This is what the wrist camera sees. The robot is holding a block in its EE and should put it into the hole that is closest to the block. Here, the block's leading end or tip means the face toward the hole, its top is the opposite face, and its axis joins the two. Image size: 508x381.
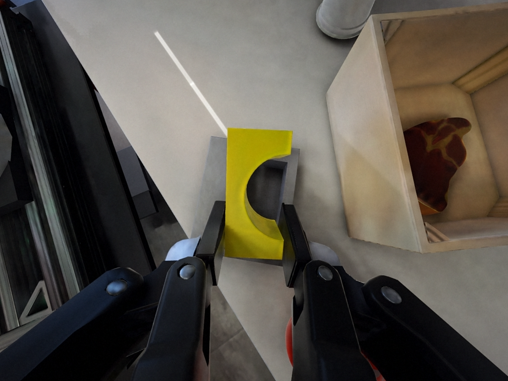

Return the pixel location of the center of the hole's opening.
(261, 199)
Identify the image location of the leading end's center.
(255, 188)
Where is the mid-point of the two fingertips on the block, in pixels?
(254, 214)
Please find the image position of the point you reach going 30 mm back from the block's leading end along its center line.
(256, 197)
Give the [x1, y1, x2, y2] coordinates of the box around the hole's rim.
[234, 156, 287, 246]
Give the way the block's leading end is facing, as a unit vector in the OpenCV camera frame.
[-0.01, -0.16, 0.99]
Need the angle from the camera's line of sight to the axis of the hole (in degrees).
5°
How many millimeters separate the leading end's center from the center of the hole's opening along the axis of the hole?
Can't tell exactly from nearly end-on: about 9 to 22 mm. A look from the side would help.
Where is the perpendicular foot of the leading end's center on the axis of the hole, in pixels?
(262, 198)
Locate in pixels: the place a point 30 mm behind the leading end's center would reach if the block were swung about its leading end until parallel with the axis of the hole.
(254, 179)
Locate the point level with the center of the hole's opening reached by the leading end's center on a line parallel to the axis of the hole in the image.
(255, 191)
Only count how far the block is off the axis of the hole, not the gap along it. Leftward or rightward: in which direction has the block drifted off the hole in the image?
Leftward
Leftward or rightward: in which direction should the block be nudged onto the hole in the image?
Rightward
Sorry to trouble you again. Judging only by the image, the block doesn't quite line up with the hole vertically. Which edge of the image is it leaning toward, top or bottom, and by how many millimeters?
Top, 6.1 mm
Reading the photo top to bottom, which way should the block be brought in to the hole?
Toward the bottom
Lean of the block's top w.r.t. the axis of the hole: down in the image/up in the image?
Down
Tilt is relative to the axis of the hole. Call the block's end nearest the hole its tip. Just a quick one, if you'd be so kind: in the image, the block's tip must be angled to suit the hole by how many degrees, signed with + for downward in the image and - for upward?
+16°
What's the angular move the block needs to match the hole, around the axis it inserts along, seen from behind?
6 degrees clockwise
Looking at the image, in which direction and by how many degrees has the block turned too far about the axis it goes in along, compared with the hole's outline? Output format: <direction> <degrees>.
counterclockwise 6
